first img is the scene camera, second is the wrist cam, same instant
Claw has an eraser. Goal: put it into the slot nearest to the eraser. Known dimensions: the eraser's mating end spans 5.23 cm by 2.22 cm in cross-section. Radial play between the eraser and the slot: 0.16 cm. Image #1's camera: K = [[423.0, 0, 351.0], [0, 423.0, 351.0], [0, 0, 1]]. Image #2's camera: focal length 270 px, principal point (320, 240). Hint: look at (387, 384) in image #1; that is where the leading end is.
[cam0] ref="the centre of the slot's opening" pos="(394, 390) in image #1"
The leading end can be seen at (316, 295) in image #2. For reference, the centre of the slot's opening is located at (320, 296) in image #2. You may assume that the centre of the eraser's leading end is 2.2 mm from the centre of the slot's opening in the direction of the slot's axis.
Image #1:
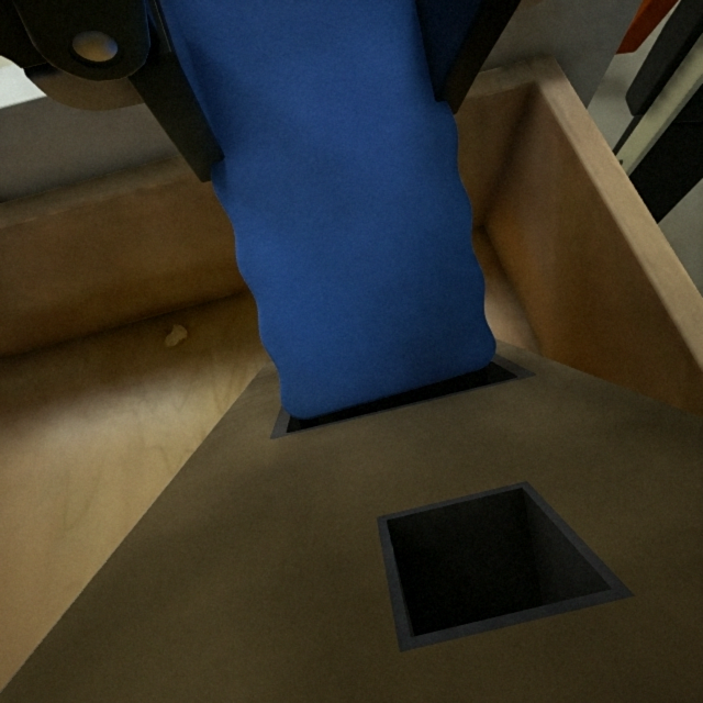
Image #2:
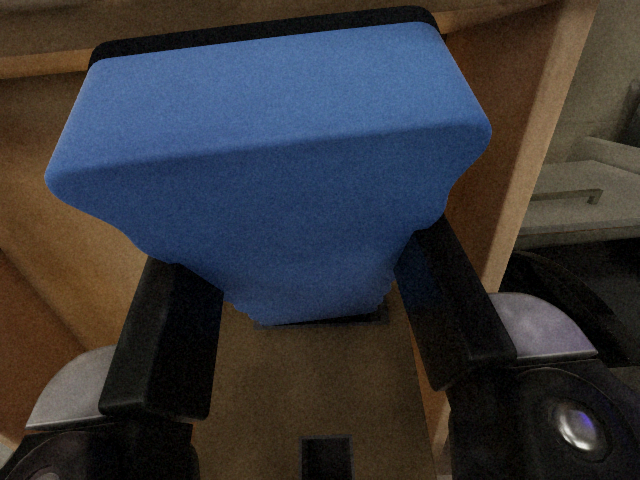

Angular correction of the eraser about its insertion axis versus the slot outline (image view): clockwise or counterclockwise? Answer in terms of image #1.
clockwise

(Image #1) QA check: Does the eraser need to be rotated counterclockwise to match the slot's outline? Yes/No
No

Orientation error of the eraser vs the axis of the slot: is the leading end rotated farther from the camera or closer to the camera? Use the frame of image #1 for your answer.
Farther

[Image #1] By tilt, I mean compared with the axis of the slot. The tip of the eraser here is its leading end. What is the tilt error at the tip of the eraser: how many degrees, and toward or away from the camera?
3° away from the camera

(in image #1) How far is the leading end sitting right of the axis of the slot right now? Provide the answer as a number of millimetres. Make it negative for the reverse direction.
-1.5

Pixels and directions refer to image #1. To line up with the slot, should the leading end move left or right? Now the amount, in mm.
1.5 mm right

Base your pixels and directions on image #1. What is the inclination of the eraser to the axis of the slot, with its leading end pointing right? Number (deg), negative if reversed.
1
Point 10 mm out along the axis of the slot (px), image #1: (386, 353)
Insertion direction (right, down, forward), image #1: [0.23, 0.96, 0.18]
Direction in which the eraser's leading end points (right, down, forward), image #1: [0.25, 0.94, 0.22]
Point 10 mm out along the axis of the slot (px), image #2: (319, 289)
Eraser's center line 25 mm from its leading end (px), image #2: (312, 279)
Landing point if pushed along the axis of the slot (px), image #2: (317, 297)
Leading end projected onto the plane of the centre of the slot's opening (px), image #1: (389, 392)

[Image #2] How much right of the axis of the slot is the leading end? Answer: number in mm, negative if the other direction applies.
-1.5

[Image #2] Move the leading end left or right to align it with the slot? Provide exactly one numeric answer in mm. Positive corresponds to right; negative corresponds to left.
1.5
